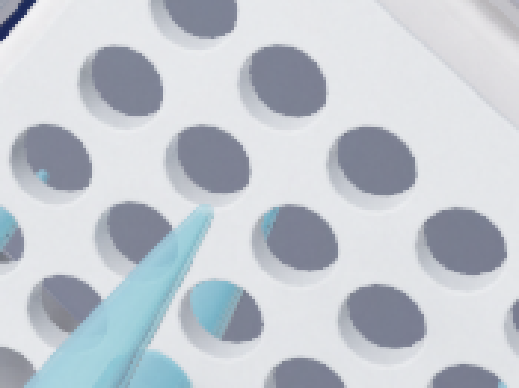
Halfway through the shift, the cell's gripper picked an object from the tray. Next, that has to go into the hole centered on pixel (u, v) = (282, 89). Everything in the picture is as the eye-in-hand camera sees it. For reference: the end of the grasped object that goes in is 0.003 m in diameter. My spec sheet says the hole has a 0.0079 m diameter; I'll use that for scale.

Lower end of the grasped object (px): [205, 212]
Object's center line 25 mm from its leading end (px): [98, 360]
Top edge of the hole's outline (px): [283, 46]
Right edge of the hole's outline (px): [327, 94]
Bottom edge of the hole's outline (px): [281, 132]
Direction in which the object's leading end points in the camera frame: [0.33, -0.36, 0.88]
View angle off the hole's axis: 24 degrees
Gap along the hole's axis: 19.3 mm
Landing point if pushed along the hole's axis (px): [265, 128]
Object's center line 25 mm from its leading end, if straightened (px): [108, 347]
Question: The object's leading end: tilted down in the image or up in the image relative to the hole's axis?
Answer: Up
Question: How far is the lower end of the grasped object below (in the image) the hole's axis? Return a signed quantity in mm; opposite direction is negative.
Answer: 3.8
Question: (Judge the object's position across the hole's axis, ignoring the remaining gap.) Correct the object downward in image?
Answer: No
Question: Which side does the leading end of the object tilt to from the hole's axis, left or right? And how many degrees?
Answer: Right, 2 degrees
